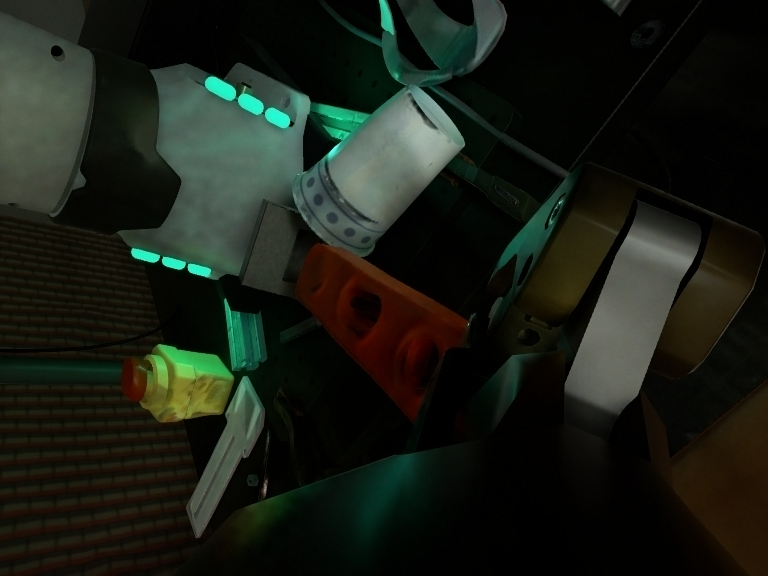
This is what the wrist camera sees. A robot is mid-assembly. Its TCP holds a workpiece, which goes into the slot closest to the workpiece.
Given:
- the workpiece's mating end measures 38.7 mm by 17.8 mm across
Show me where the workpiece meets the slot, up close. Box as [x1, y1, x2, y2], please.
[250, 190, 440, 380]
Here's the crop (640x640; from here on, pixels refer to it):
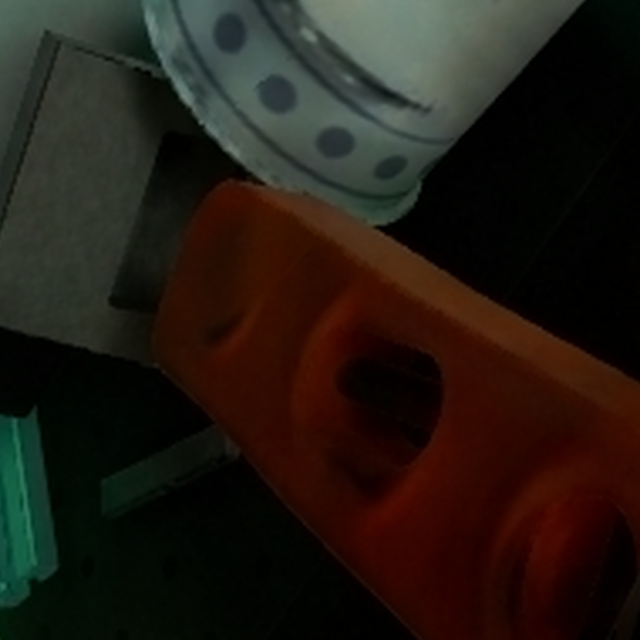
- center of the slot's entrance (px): (181, 227)
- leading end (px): (218, 266)
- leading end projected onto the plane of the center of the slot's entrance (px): (181, 227)
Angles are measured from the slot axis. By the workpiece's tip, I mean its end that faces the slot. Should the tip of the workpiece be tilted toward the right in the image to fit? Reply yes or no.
yes
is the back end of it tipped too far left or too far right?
right
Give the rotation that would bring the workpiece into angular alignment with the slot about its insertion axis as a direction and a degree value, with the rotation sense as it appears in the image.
anticlockwise 1.9 deg
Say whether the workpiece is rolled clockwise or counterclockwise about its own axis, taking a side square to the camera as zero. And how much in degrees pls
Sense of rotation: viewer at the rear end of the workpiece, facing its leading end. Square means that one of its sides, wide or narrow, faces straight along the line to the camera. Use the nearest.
counterclockwise, 19.8 degrees
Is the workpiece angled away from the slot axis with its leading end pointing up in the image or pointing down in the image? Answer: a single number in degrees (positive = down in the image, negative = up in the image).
-6.0
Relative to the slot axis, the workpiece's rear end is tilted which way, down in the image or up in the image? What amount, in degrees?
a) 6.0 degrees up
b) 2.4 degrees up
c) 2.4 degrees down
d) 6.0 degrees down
d
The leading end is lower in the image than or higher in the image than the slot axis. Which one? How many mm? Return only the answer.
higher, 0.1 mm
